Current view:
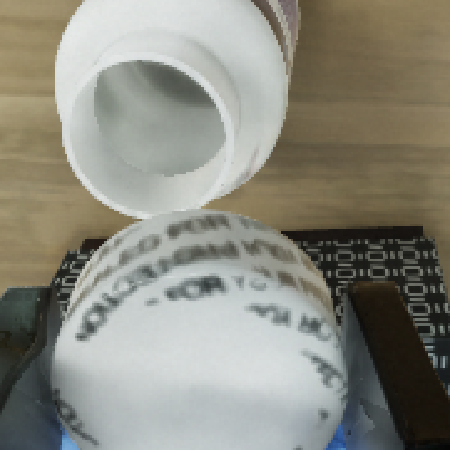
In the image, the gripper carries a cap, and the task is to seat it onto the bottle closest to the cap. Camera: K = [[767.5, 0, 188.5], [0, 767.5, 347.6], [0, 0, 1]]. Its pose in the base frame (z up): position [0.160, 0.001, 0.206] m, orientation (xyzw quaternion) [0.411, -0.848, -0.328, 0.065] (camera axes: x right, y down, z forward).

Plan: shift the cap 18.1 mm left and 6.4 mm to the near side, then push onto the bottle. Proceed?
Not yet. Swing the cap's rear end 7° left and 4° to the far side, pivoting on its leading end. Then make that move, and push it straight on.
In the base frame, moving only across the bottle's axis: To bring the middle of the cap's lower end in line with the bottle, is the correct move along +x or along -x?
+x
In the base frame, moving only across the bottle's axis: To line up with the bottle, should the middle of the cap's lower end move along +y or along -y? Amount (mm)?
+y, 3.6 mm
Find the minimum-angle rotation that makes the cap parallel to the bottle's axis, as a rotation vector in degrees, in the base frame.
[-7, 4, 0]
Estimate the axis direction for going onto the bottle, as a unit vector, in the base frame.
[0.00, 0.00, -1.00]
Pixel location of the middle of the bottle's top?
x=147, y=142
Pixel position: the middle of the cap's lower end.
x=203, y=323
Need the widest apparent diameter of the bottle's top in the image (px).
179 px
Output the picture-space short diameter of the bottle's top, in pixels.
160 px
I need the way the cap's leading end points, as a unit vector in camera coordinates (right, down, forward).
[0.02, -0.60, 0.80]
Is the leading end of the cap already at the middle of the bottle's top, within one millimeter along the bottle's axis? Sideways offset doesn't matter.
no
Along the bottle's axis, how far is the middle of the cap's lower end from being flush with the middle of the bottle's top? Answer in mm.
35.4 mm
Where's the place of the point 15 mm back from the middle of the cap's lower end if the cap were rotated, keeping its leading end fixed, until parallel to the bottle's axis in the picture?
x=186, y=390
